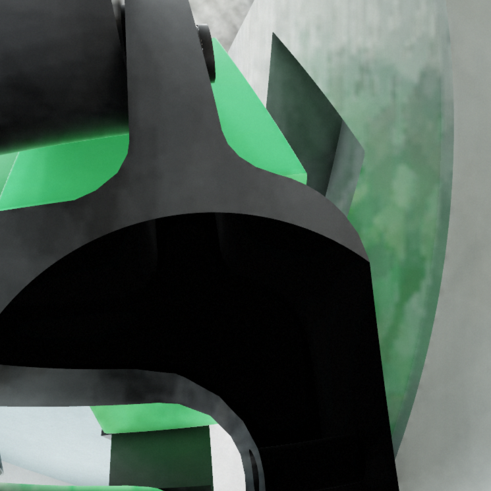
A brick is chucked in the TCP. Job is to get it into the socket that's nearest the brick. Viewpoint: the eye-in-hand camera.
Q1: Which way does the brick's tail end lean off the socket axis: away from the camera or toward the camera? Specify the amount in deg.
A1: 1° toward
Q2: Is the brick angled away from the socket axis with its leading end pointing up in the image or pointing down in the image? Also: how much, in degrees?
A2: 8° up
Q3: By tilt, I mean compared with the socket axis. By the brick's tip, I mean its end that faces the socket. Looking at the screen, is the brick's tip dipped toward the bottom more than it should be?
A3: No
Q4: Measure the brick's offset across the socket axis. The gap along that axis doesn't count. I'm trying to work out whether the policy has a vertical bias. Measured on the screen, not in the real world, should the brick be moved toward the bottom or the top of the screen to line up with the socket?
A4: Top
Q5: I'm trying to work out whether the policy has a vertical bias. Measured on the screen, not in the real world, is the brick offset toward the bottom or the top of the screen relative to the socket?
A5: Bottom
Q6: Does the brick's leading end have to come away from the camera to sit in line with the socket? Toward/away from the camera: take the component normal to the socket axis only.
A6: yes
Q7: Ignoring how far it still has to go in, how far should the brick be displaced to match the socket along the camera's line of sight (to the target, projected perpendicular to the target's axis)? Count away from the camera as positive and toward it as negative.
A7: +5 mm
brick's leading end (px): [249, 221]
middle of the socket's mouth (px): [282, 210]
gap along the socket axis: 9 mm
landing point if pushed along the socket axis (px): [287, 222]
